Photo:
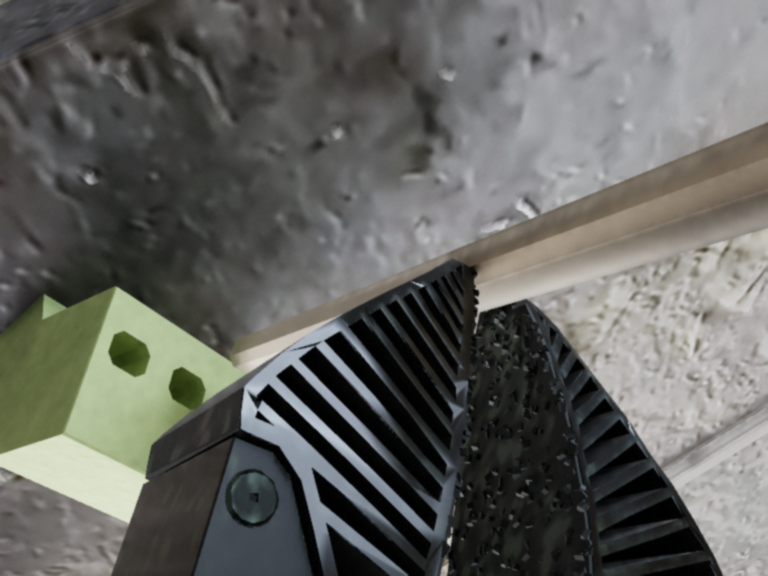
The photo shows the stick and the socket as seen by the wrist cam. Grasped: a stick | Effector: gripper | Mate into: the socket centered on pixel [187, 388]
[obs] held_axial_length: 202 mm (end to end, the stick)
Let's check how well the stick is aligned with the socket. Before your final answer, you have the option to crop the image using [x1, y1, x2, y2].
[150, 240, 410, 500]
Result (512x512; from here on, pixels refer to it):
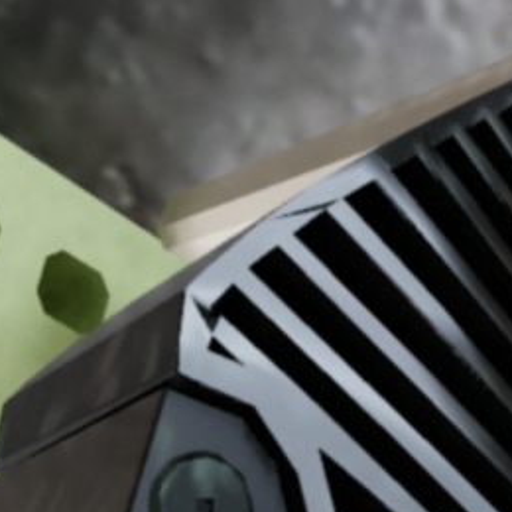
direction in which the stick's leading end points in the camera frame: [-0.50, 0.20, 0.85]
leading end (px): [197, 229]
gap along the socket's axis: 18 mm
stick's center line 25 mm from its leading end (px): [275, 202]
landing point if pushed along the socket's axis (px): [100, 263]
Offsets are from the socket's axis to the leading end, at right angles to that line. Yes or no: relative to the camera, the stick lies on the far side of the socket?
Yes
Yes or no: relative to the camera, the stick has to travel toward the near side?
Yes
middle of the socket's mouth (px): [73, 293]
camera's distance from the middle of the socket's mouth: 22.1 cm
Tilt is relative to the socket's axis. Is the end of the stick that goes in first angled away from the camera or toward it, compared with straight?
away
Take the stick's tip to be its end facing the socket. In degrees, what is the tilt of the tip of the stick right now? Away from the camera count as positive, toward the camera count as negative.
+26°
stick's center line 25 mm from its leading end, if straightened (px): [345, 179]
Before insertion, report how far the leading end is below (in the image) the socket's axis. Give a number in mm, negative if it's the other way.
-3
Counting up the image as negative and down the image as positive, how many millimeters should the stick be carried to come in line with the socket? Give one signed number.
+3 mm
